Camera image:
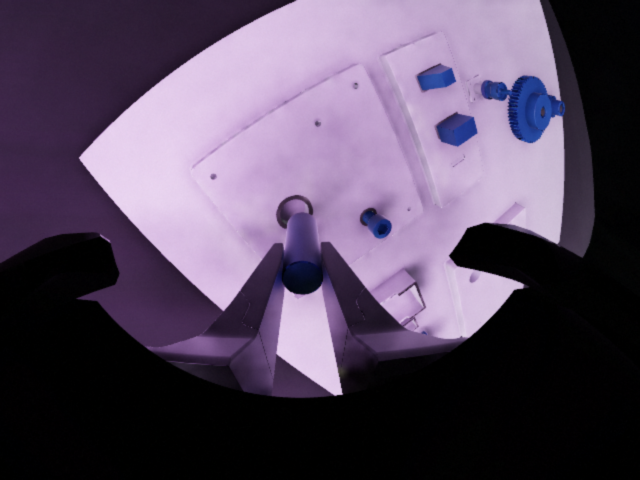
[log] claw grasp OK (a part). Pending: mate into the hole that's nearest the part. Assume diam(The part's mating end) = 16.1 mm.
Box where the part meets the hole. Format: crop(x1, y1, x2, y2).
crop(250, 170, 380, 300)
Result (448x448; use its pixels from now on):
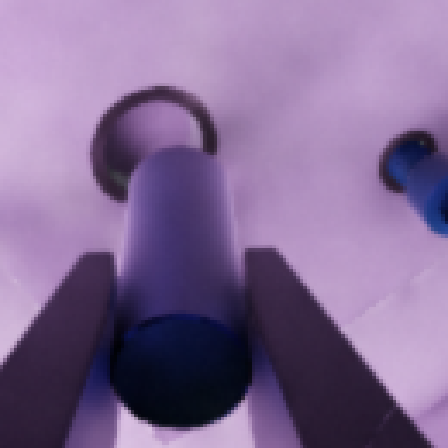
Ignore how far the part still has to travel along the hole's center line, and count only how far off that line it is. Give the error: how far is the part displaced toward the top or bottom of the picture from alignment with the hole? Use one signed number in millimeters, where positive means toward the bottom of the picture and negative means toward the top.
+1.5 mm
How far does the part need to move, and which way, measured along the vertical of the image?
1.5 mm toward the top
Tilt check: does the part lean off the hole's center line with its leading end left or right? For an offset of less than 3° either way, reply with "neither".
right
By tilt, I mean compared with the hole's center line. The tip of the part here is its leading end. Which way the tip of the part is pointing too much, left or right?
It points too much to the right.
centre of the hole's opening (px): (154, 149)
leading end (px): (180, 192)
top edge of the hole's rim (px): (152, 101)
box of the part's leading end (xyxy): [128, 144, 231, 238]
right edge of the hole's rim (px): (203, 143)
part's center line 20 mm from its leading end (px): (180, 252)
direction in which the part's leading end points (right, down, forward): [-0.06, -0.46, 0.89]
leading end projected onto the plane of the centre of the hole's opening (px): (157, 157)
